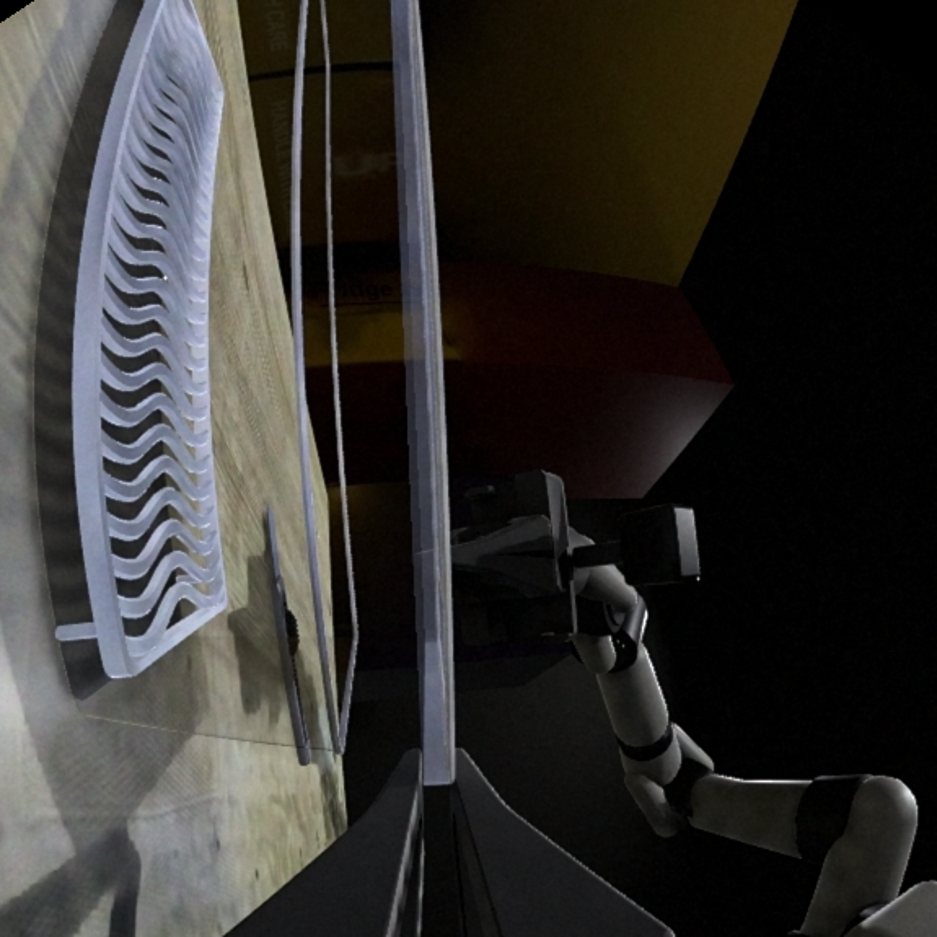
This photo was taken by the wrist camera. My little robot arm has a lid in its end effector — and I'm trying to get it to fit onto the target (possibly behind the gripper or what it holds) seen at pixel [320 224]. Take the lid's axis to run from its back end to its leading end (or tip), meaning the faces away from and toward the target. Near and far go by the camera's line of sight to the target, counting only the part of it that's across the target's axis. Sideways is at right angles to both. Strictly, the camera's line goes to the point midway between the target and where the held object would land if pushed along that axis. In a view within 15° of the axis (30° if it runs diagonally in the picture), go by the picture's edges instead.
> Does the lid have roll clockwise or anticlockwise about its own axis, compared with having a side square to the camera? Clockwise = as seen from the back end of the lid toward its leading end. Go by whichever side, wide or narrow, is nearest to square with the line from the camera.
clockwise
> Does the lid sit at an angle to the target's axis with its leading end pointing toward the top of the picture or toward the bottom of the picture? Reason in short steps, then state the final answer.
Leading end at (404,215)
10 mm back along its center line: (439,213)
If it were straight, that would be at (438,214)
The difference has a component of 0.9 px toward the top of the picture
At about 3.09 px/mm, that's 0.9 / 3.09 = 0.3 mm
Its back end leans asin(0.3 / 10) = 2° that way, so its leading end points toward the bottom of the picture
=> down
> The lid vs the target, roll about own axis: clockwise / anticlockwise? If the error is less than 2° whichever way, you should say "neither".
neither
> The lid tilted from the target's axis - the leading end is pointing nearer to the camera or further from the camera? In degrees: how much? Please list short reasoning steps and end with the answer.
If it were straight, the lid would be seen about 95° from end-on
It's seen about 89° from end-on
Its back end leans 95 - 89 = 6° nearer to the camera, so its leading end points further from the camera
=> further, 6°
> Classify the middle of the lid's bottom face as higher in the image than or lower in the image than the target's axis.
higher
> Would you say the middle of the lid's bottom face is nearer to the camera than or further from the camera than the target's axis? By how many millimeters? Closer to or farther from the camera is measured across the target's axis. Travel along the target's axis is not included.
Hard to tell from this view: somewhere between 14.0 mm nearer and 15.0 mm further. A closer look or another angle would help.
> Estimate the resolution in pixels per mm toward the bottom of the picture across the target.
3.0
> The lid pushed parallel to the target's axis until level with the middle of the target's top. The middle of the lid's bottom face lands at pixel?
(319,220)
